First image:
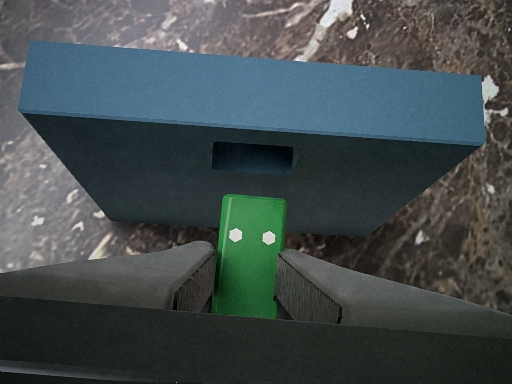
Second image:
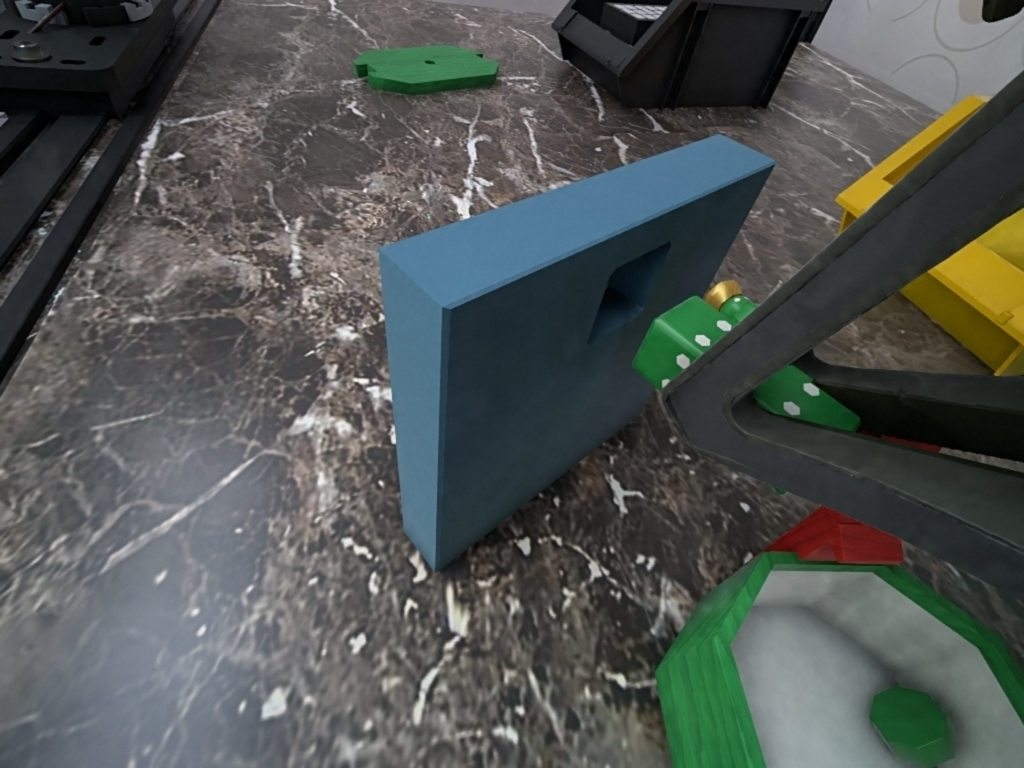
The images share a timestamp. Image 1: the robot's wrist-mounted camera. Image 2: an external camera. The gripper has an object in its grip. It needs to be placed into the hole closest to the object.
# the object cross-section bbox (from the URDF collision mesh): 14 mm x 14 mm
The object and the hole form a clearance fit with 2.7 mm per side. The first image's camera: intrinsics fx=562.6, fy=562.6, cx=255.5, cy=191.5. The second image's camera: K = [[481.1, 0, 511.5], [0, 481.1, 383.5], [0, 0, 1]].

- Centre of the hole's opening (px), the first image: [253, 159]
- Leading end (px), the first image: [254, 202]
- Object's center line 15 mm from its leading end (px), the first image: [248, 268]
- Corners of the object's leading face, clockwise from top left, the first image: [223, 192], [288, 197], [282, 211], [223, 206]
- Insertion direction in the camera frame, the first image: [0.05, -0.96, 0.28]
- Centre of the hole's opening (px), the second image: [628, 294]
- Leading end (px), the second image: [661, 330]
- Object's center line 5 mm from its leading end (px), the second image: [680, 345]
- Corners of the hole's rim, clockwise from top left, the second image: [611, 270], [673, 239], [641, 313], [585, 347]
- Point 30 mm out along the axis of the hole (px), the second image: [758, 386]
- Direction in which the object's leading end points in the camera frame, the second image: [-0.64, -0.65, 0.41]
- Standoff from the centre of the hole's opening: 9.2 mm
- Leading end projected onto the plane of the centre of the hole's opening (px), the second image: [626, 305]
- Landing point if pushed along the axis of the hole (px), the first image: [256, 164]

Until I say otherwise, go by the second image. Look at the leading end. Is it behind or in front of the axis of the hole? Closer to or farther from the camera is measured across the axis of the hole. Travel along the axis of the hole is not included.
Behind

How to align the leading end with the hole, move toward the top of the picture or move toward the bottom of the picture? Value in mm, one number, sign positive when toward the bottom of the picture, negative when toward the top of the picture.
-1.9

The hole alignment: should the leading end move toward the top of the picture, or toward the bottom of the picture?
Up

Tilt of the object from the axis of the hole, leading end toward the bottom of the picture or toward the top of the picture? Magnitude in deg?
Up, 2.3 degrees

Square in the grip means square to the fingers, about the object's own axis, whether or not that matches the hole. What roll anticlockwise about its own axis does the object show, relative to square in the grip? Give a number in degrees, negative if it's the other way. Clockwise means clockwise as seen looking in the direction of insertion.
+0.5
